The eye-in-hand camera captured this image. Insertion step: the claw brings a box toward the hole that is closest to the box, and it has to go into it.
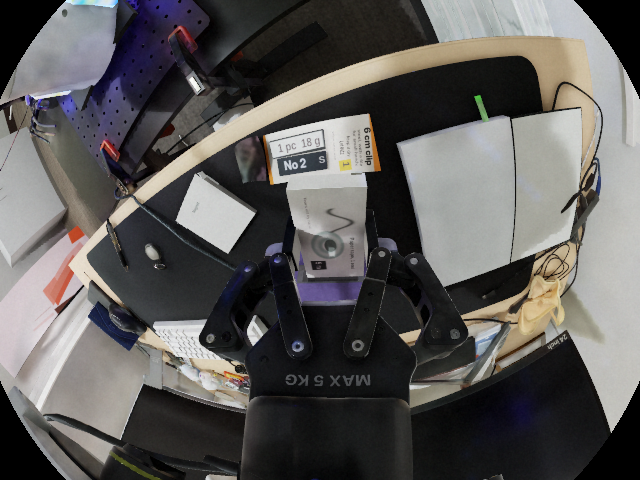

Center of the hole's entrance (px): [330, 273]
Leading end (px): [335, 269]
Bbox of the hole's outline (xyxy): [302, 264, 358, 281]
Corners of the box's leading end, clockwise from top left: [308, 263], [362, 261], [363, 276], [307, 277]
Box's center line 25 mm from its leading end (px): [333, 251]
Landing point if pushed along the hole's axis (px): [335, 274]
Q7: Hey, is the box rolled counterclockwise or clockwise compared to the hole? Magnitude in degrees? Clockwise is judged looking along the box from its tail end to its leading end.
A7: 1° counterclockwise
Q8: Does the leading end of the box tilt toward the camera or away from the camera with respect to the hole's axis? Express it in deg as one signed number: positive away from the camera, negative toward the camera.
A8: -1
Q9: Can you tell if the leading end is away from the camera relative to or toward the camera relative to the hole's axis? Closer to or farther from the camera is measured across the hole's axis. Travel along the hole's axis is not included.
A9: Toward
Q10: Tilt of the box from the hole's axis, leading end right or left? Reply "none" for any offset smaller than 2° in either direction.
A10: none
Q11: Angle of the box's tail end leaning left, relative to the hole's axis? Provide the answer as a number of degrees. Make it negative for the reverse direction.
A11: -1
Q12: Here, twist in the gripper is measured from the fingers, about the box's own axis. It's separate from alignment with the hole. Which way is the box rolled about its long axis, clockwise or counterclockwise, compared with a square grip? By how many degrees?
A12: 0°
